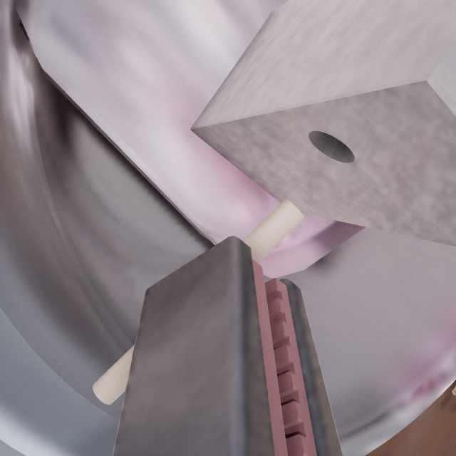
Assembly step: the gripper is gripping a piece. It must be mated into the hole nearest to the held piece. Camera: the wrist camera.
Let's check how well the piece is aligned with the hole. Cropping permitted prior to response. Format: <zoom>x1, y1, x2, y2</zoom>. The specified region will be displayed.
<zoom>220, 80, 440, 300</zoom>
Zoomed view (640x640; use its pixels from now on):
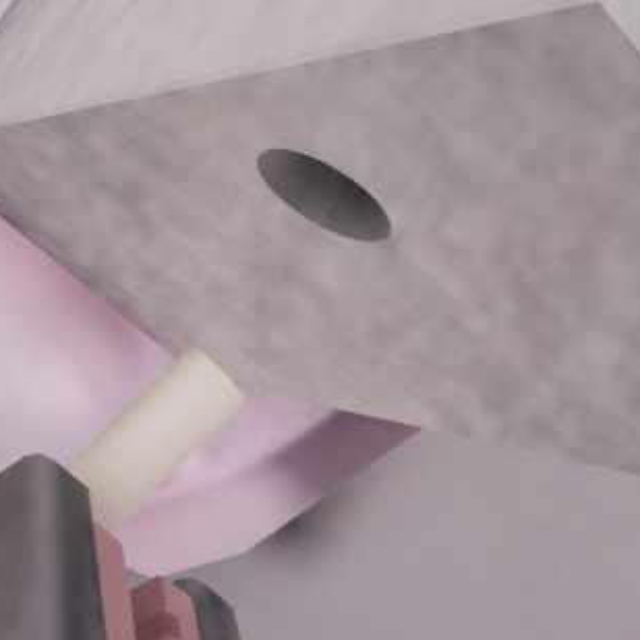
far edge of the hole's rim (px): (308,219)

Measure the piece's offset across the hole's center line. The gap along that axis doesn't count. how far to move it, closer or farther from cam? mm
farther, 5.4 mm

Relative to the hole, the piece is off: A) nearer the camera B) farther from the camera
A
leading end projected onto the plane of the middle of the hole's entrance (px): (349,173)
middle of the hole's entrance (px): (322,196)
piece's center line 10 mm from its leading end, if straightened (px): (129,510)

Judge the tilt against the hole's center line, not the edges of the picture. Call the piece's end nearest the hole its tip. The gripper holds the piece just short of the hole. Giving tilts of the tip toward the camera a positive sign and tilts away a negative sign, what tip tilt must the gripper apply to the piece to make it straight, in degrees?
-5°

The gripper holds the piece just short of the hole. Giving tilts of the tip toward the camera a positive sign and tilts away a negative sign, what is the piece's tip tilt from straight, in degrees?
+5°
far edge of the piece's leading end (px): (215,378)
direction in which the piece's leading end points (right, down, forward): [0.72, -0.69, -0.02]
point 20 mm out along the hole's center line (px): (160,444)
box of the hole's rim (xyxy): [256, 148, 390, 241]
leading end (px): (218,374)

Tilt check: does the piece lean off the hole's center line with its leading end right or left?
right

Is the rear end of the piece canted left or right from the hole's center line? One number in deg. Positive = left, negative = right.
13
